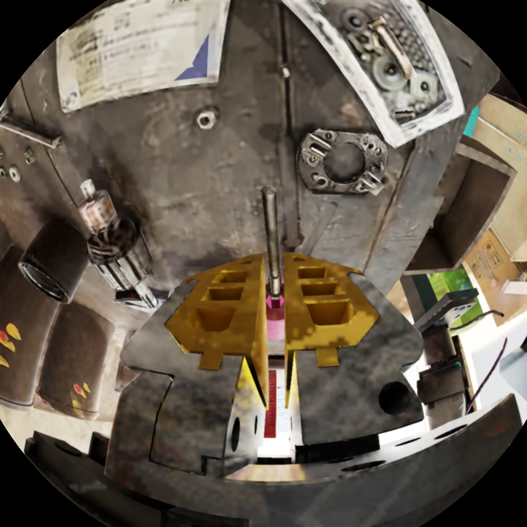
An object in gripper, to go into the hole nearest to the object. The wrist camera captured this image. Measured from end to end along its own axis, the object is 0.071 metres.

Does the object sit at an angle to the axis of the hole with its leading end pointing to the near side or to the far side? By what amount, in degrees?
5 deg to the far side
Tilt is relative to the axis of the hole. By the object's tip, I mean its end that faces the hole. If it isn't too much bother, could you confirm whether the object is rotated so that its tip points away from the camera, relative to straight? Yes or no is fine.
Yes
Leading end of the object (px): x=275, y=294
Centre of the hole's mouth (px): x=275, y=300
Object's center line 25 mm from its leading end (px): x=274, y=270
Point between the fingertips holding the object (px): x=273, y=260
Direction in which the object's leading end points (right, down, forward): [0.08, 0.56, 0.83]
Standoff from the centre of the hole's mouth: 6.6 mm
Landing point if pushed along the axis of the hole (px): x=275, y=300
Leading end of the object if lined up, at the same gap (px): x=274, y=294
